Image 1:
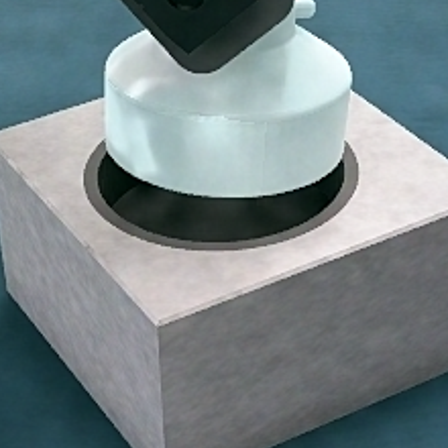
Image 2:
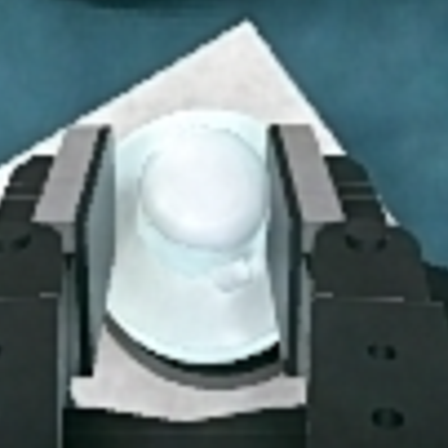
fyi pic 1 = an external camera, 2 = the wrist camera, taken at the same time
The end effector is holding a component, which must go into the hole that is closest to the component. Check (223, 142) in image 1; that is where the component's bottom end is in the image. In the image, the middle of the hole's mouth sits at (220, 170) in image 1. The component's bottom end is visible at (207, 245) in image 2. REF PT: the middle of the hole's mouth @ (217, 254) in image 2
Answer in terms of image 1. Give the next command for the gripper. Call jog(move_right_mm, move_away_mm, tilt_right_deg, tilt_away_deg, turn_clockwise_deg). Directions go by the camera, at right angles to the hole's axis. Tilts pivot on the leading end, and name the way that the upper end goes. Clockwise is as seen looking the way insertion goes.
jog(-0.7, -2.2, -4, -6, 0)
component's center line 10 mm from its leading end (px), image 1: (226, 89)
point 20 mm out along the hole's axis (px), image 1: (218, 68)
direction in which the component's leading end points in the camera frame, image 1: [-0.01, 0.81, 0.58]
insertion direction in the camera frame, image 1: [0.06, 0.75, 0.66]
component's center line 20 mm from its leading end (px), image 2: (205, 213)
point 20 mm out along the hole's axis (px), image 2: (229, 230)
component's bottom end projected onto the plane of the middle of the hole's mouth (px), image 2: (205, 250)
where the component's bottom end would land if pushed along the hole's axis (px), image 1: (224, 163)

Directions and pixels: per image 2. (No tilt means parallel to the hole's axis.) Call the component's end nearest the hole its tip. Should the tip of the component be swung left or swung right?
It should be swung left.

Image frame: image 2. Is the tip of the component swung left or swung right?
It's swung right.
